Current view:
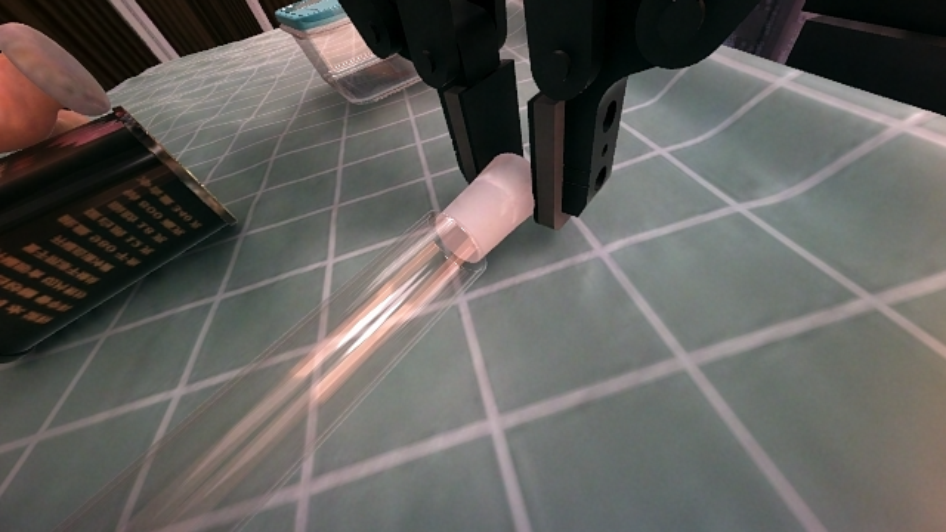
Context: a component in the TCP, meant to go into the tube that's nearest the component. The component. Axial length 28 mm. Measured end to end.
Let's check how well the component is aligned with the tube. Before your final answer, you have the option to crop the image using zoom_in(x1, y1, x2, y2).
zoom_in(380, 170, 530, 320)
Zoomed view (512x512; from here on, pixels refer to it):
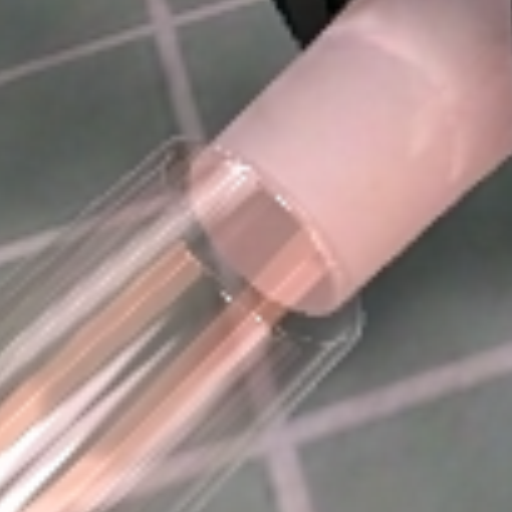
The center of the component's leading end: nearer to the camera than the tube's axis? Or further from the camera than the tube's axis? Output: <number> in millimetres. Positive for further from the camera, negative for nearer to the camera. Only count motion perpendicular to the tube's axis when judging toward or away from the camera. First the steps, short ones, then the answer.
Leading end at (258, 242), tube at (257, 247)
Gap along the axis ≈ 2.3 mm
Pushed straight in, it lands at (238, 261)
Its miss has a component of 23.3 px further from the camera
Scale that way ≈ 5.35 px/mm
Offset = 23.3 / 5.35 = 4.4 mm
So: 4.4
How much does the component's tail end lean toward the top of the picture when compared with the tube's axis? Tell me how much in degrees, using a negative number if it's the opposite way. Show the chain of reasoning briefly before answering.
Leading end at (258, 242)
20 mm back along its center line: (413, 95)
If it were straight, that would be at (413, 95)
The difference has a component of 0.0 px toward the top of the picture
At about 11.77 px/mm, that's 0.0 / 11.77 = 0.0 mm
Its tail end leans asin(0.0 / 20) = 0° that way
So: 0
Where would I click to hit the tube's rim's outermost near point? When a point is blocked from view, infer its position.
(299, 208)
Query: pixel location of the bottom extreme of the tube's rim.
(343, 337)
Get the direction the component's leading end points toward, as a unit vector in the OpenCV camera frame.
[-0.64, 0.66, -0.40]
